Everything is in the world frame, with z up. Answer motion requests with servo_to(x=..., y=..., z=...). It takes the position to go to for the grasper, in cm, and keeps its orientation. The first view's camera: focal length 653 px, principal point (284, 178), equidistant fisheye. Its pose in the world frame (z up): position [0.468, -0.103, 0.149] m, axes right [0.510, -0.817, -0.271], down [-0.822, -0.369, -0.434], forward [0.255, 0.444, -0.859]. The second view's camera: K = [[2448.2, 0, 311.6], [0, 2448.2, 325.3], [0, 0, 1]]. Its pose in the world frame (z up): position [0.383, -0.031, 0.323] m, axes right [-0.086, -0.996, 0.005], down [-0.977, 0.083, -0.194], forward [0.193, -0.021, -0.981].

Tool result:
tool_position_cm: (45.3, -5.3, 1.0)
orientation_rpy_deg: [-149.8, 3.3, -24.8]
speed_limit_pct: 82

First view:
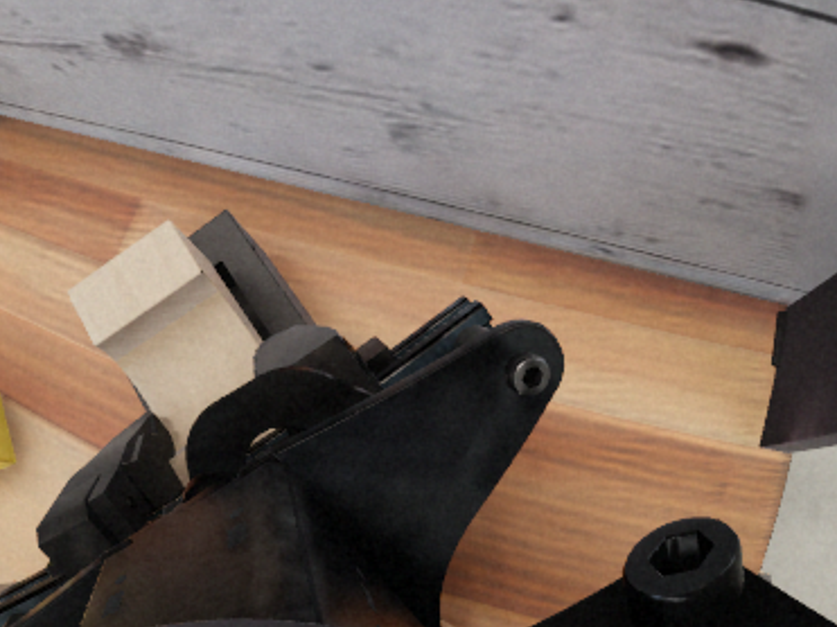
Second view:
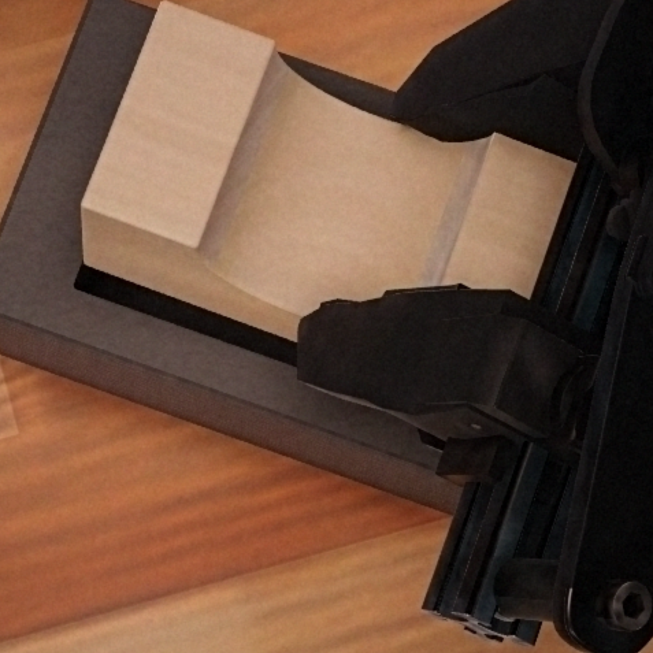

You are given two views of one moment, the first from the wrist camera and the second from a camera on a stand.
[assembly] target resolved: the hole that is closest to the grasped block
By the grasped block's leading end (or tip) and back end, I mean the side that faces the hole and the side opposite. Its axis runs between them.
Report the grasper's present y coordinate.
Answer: -5.3 cm
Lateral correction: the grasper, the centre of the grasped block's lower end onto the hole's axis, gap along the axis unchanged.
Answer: servo_to(x=45.3, y=-5.3, z=1.0)
